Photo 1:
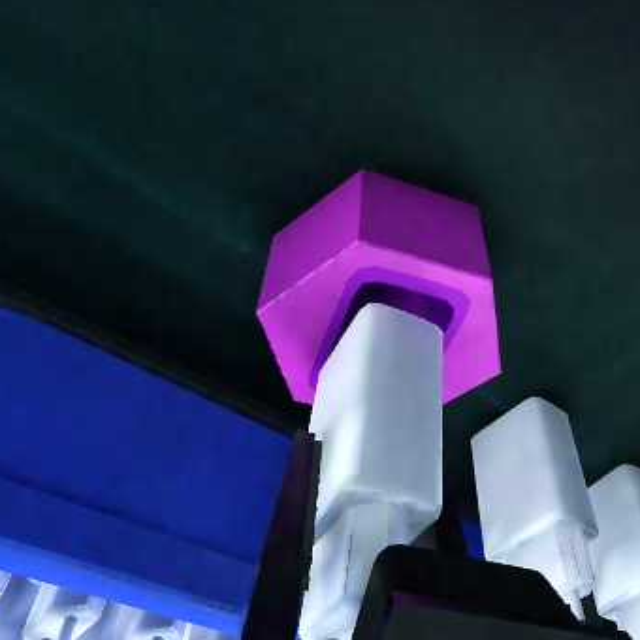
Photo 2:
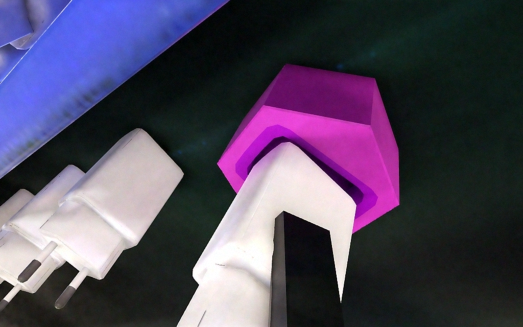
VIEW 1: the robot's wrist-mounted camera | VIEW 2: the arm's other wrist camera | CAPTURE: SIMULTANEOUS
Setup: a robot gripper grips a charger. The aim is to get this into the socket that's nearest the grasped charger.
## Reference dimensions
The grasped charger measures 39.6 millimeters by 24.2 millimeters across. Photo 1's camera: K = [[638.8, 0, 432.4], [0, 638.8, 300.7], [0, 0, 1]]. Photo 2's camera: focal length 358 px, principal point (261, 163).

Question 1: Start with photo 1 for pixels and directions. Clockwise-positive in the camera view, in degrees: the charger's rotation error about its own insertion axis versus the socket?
6°

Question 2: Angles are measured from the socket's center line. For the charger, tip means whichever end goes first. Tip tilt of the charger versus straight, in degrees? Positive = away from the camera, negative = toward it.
-3°

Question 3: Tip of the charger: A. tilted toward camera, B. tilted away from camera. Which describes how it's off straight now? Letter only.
A

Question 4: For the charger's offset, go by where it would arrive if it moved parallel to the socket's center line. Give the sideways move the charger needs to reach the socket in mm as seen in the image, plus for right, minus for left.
+2.0 mm

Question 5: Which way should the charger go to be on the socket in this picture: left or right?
right

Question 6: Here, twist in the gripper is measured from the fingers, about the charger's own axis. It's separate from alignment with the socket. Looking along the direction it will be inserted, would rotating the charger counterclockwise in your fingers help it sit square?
Yes

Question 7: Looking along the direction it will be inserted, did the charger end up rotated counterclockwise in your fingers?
No

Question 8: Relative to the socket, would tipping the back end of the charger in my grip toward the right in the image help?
Yes
